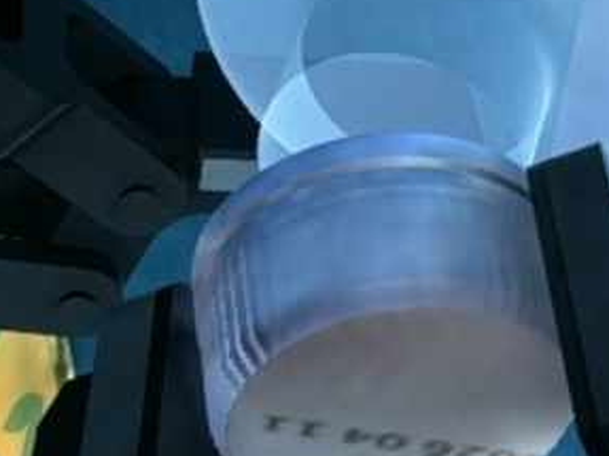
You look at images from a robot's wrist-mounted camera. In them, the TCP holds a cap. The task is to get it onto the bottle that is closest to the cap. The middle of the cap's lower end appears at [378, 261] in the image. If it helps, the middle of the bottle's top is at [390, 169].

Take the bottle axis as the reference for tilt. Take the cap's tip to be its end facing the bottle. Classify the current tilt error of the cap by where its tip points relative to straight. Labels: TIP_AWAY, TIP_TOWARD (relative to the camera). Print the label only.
TIP_TOWARD

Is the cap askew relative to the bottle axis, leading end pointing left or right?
Left

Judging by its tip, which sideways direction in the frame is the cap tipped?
Left

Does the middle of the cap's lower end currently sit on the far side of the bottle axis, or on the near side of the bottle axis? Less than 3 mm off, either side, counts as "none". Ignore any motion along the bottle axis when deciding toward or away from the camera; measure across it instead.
Far side

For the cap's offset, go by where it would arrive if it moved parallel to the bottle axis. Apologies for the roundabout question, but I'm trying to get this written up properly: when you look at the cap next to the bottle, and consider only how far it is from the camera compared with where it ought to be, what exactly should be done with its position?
Move it closer to the camera

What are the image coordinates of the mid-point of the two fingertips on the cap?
[396, 342]

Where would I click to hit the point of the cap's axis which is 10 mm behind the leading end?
[392, 347]

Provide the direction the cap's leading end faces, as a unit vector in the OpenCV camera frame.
[-0.20, -0.71, 0.68]

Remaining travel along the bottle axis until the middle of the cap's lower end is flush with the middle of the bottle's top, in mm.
8.7 mm

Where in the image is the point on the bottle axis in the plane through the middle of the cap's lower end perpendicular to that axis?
[370, 223]

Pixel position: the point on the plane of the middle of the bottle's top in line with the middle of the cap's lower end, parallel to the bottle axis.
[397, 206]
